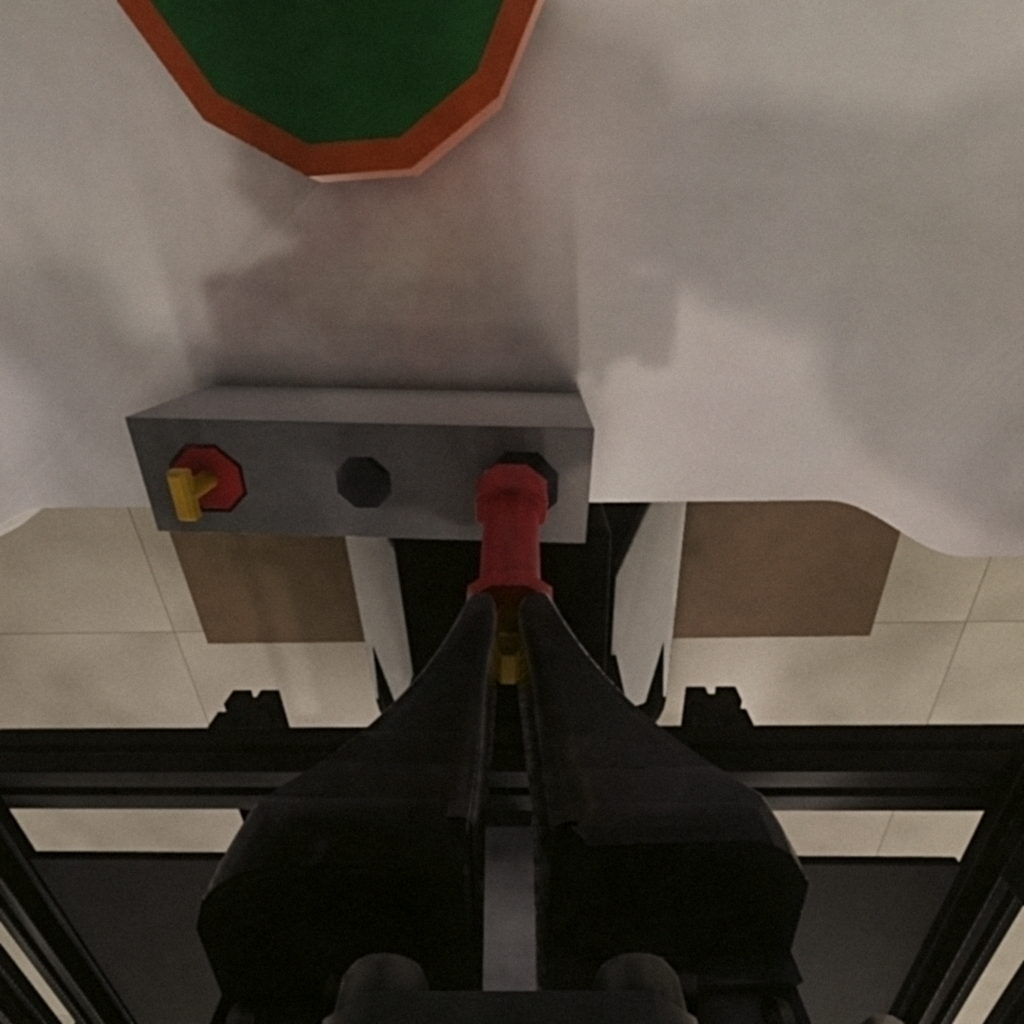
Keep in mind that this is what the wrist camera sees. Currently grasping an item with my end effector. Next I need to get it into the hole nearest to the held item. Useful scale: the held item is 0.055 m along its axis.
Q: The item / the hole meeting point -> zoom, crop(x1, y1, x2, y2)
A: crop(360, 350, 680, 670)
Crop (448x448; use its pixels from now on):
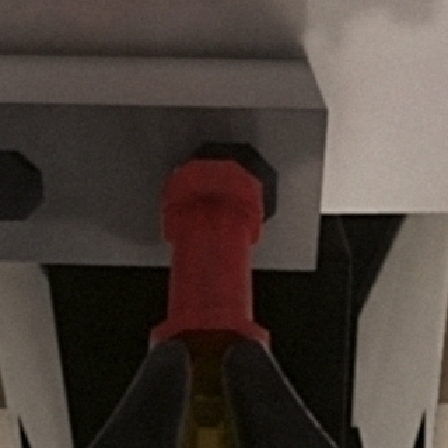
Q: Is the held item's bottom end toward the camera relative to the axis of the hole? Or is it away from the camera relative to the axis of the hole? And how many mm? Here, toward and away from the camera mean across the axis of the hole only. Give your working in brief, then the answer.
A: Leading end at (212, 193), hole at (225, 191)
Gap along the axis ≈ 6.3 mm
Pushed straight in, it lands at (213, 181)
Its miss has a component of 9.4 px toward the camera
Scale that way ≈ 4.5 px/mm
Offset = 9.4 / 4.5 = 2.1 mm
Answer: Toward, 2.1 mm
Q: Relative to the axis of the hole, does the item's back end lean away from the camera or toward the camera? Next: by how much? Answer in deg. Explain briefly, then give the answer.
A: If it were straight, the item would be seen about 22° from end-on
It's seen about 44° from end-on
Its back end leans 44 - 22 = 22° away from the camera, so its leading end points toward the camera
Answer: Away, 22°
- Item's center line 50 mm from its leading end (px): (208, 419)
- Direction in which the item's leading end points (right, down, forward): [0.01, -0.72, 0.69]
